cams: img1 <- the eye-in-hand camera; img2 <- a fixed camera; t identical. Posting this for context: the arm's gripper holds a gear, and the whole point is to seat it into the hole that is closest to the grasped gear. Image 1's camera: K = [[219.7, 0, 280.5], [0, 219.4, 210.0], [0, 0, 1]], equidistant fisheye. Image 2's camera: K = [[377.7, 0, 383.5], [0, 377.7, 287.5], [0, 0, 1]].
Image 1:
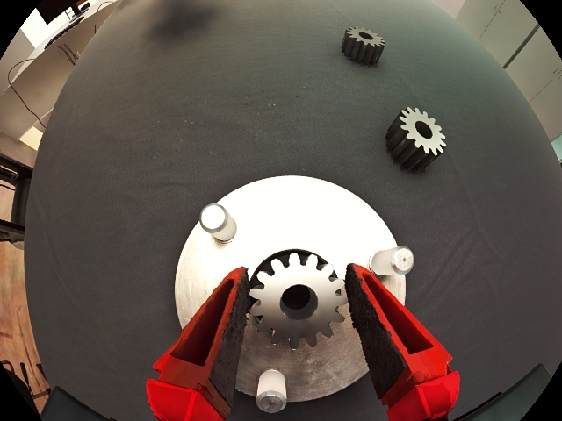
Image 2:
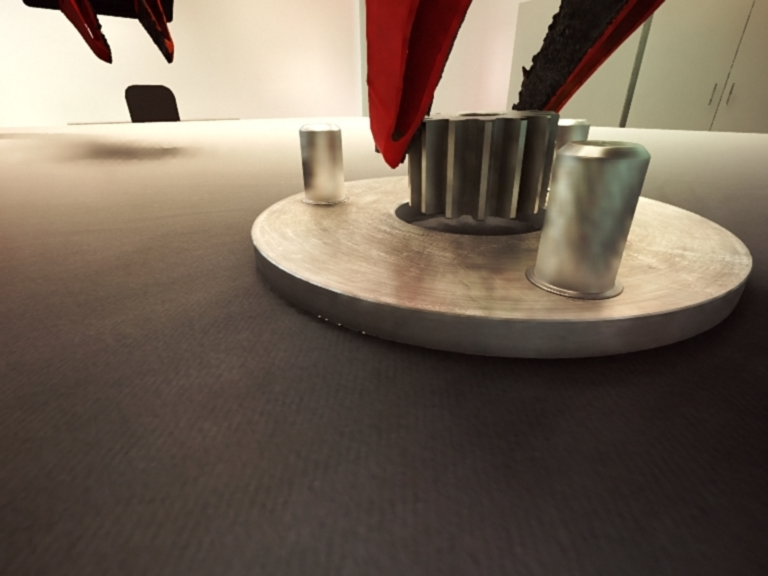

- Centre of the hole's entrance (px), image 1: (294, 294)
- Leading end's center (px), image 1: (295, 295)
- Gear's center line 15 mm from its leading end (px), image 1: (297, 299)
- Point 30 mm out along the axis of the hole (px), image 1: (301, 302)
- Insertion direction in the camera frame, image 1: [-0.02, 0.27, 0.96]
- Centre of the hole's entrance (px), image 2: (472, 210)
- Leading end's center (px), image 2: (474, 201)
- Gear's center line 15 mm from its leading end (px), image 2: (477, 152)
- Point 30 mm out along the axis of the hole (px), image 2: (482, 108)
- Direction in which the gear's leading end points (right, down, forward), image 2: [0.04, 0.89, 0.46]
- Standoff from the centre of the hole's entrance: 3.2 mm
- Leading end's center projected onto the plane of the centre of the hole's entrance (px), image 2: (473, 210)
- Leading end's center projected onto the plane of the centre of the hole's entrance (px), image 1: (295, 295)
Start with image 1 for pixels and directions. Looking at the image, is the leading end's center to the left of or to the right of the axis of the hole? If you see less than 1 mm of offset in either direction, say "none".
none
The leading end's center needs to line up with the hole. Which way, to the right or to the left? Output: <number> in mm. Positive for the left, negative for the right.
0.3
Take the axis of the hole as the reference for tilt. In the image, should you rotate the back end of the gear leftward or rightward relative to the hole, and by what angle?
Rightward, 2°
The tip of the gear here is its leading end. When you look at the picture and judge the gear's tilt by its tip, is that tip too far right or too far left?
The tip is too far right.
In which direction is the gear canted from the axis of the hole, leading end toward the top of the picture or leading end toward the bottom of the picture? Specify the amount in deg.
1 degree up
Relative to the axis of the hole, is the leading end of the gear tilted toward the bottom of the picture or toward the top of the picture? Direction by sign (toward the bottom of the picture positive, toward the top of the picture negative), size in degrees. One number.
-1
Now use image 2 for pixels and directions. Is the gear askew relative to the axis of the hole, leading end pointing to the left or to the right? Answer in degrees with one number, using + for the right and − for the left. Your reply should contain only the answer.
1
